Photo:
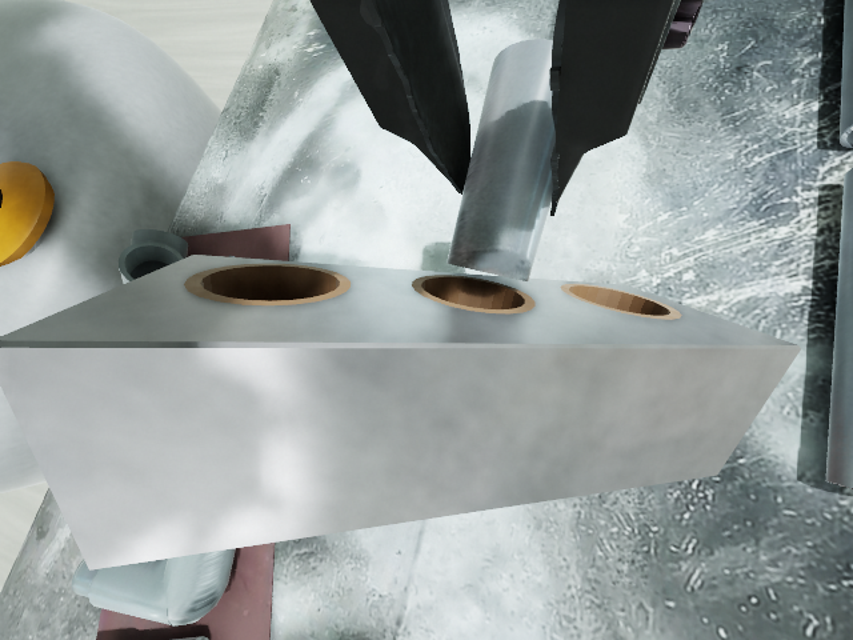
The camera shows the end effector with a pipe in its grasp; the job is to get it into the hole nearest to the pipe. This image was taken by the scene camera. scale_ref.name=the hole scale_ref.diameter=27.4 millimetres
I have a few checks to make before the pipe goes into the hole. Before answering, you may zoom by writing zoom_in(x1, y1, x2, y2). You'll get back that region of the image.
zoom_in(230, 0, 660, 430)
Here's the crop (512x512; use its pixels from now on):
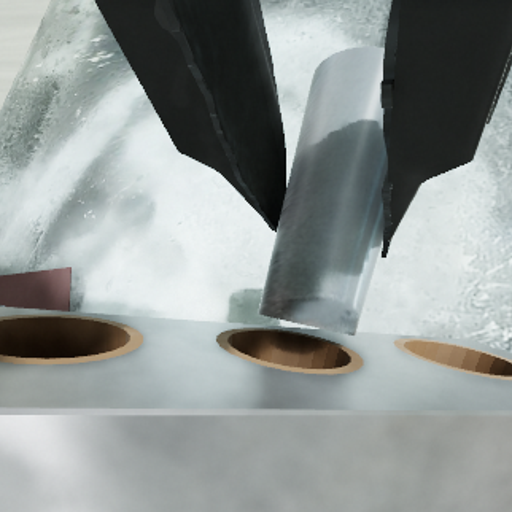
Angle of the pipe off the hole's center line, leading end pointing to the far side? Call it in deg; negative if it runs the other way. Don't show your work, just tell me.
-10.5
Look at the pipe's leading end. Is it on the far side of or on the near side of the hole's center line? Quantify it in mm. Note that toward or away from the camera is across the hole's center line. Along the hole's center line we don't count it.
13 mm to the far side
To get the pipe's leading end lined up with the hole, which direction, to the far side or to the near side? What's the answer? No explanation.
Near side
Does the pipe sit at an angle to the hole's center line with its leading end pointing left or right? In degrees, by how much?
3.3° left
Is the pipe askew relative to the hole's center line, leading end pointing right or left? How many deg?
3.3° left
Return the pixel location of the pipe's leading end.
(305, 324)
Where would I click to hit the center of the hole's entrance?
(288, 347)
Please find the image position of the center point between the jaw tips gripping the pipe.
(335, 236)
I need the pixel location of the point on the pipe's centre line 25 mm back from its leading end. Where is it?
(332, 221)
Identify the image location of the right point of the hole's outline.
(351, 358)
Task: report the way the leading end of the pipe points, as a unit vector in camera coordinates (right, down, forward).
[-0.22, 0.95, 0.21]
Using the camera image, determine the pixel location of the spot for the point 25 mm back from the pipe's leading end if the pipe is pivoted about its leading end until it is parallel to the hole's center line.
(327, 216)
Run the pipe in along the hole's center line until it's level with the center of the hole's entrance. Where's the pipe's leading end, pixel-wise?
(303, 335)
